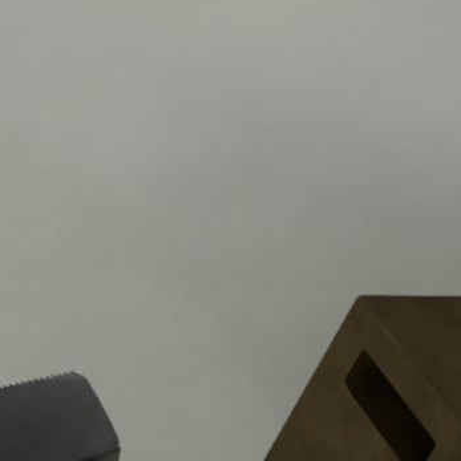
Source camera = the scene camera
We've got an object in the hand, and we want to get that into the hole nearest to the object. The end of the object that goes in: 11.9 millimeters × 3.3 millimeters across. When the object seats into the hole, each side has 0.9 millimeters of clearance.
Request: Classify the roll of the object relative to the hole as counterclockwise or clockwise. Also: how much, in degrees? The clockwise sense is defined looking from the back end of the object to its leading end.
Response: clockwise, 3.9 degrees
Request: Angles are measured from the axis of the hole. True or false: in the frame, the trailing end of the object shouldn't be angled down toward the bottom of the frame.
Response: True
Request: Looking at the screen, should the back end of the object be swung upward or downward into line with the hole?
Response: upward
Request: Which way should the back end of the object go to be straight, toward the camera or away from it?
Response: Toward the camera, by 15.5°.
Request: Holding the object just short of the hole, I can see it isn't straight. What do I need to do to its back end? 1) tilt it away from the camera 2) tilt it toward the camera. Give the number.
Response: 2
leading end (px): (101, 417)
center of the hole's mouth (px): (388, 412)
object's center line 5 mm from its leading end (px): (52, 431)
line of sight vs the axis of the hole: 48.3 degrees
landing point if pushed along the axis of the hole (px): (388, 411)
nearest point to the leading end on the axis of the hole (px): (102, 418)
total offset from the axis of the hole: 0.1 mm
